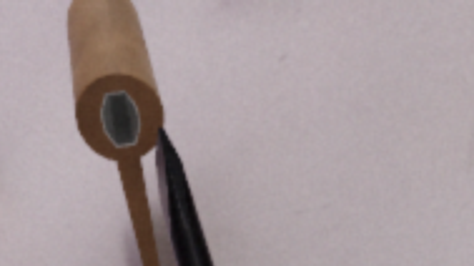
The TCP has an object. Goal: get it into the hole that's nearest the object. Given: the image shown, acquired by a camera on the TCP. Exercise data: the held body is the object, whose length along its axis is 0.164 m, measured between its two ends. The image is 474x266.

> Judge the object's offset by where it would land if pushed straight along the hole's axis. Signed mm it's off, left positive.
-5 mm

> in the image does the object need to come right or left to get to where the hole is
left

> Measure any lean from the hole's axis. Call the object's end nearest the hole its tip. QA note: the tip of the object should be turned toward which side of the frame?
Right

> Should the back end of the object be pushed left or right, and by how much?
Left, 2.0°

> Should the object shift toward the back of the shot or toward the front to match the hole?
Toward the back

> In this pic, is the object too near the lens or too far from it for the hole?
Too near

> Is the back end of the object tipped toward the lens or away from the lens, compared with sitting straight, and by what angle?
Away from the lens, 6.3°
